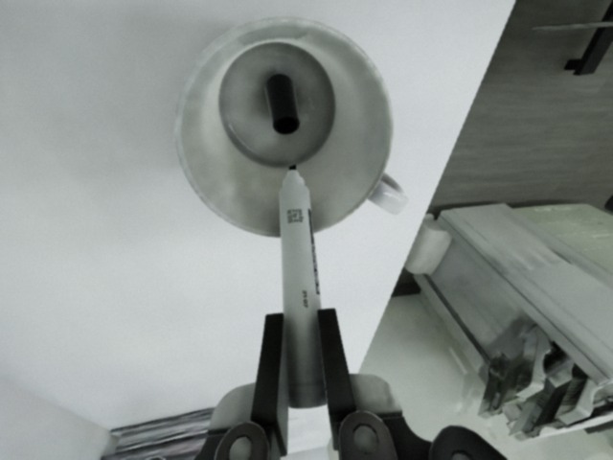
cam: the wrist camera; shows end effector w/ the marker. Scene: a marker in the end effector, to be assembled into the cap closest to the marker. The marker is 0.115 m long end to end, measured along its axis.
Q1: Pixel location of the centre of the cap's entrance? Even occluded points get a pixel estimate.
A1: (286, 125)
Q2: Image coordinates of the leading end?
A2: (293, 165)
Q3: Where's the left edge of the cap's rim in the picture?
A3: (275, 126)
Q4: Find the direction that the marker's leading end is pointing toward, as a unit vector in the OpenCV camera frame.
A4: [-0.08, -0.88, 0.47]
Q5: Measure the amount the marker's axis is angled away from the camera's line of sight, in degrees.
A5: 46.7
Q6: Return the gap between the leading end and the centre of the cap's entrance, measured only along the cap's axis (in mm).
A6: 27.1
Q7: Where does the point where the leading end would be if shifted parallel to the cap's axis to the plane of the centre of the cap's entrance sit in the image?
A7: (287, 129)
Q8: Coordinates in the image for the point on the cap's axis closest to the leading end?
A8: (292, 162)
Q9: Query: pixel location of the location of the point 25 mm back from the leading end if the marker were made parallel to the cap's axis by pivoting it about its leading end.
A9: (299, 203)
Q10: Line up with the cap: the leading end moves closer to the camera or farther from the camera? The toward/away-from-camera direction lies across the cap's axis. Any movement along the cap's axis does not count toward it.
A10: Closer
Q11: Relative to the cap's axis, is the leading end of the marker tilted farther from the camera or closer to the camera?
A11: Farther
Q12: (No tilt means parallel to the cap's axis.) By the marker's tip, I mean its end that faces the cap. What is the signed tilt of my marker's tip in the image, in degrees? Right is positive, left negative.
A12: 3.9°
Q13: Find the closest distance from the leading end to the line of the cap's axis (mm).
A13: 3.9
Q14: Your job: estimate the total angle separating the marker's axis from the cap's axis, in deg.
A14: 9.7
